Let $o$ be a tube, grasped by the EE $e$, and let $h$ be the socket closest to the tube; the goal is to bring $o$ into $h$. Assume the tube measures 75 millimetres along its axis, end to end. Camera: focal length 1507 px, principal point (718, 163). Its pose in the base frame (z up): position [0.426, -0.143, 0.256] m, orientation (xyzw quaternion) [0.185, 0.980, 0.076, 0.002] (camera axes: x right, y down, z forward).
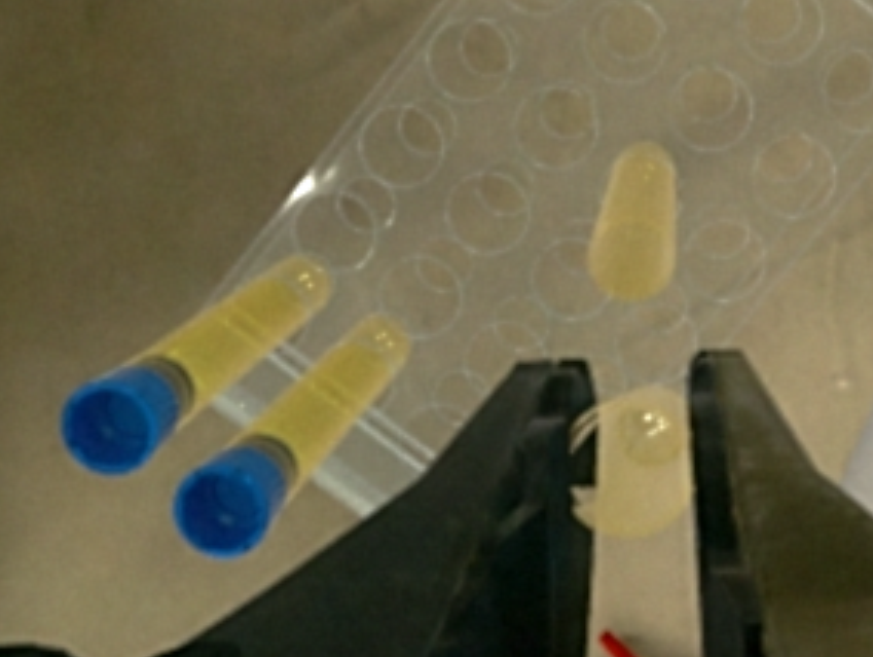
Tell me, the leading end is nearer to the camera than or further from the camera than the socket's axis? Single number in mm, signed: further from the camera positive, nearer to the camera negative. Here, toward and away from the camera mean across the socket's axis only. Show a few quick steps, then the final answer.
Leading end at (653, 427), socket at (655, 344)
Gap along the axis ≈ 50.9 mm
Pushed straight in, it lands at (659, 330)
Its miss has a component of 13.9 px nearer to the camera
Scale that way ≈ 5.69 px/mm
Offset = 13.9 / 5.69 = 2.4 mm
Answer: -2.4

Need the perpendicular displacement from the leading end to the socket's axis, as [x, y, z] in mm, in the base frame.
[1.4, 2.0, 0.0]

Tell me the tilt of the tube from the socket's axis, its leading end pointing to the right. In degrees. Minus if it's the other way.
2

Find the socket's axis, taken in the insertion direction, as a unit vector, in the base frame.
[0.00, 0.00, -1.00]

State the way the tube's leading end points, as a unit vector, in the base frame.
[0.09, 0.26, -0.96]

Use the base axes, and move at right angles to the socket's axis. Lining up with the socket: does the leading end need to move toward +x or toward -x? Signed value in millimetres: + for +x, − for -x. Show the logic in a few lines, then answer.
Move to the right ≈ -0.4 mm, along [-0.91, 0.42, 0.00]
Move further from the camera ≈ 2.5 mm, along [0.42, 0.91, 0.00]
x: -0.4 × -0.91 + 2.5 × 0.42 = 1.4 mm
Answer: 1.4

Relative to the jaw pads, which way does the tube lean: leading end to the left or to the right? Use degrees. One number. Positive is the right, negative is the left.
0

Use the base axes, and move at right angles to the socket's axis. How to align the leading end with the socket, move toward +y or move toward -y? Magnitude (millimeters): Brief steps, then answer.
Move to the right ≈ -0.4 mm, along [-0.91, 0.42, 0.00]
Move further from the camera ≈ 2.5 mm, along [0.42, 0.91, 0.00]
y: -0.4 × 0.42 + 2.5 × 0.91 = 2.1 mm
Answer: 2.1 mm +y

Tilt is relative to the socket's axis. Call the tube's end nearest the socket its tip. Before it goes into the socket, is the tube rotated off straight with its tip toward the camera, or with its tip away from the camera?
It's rotated with its tip away from the camera.

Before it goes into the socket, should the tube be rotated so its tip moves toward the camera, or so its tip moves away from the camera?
It should be rotated so its tip moves toward the camera.

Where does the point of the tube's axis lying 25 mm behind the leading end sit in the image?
(647, 437)

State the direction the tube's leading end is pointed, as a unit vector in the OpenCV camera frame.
[-0.01, 0.13, 0.99]

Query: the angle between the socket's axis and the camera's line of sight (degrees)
16

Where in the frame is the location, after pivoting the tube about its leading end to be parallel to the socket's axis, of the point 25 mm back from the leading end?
(650, 494)

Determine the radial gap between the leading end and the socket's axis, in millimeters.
2.5
